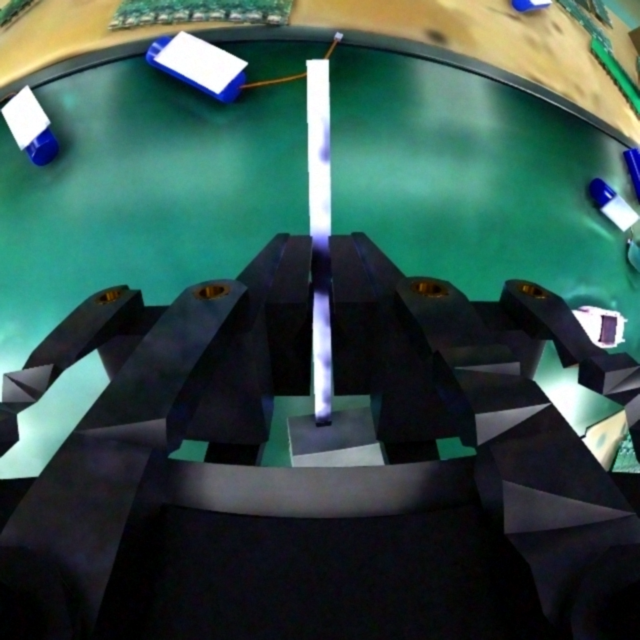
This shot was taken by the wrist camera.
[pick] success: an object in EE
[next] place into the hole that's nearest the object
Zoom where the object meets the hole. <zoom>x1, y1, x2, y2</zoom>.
<zoom>270, 360, 370, 460</zoom>
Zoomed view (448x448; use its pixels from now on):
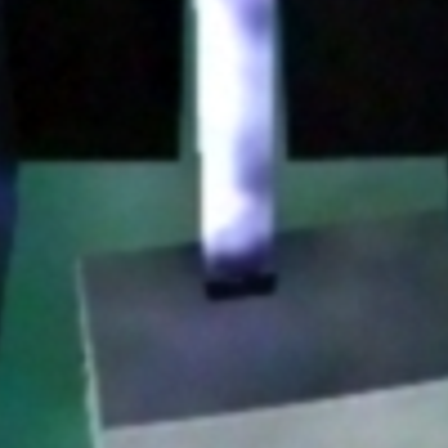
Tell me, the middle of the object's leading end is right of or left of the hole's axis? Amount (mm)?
0 mm
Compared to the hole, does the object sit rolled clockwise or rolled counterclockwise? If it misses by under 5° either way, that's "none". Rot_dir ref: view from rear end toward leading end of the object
clockwise
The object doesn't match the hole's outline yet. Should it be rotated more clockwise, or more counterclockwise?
It should be rotated more counterclockwise.
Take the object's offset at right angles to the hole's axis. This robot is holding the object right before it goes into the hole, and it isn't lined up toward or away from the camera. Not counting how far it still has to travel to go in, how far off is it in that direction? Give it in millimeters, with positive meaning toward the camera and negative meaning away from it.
-2 mm
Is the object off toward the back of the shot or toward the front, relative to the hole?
Toward the back
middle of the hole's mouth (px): (242, 287)
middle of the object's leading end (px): (237, 264)
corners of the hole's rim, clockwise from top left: (204, 282), (276, 272), (281, 292), (208, 302)
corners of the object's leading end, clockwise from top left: (205, 257), (270, 256), (271, 270), (205, 271)
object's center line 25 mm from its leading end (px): (235, 69)
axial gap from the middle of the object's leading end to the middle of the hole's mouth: 2 mm
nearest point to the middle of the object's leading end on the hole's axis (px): (242, 276)
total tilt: 1°
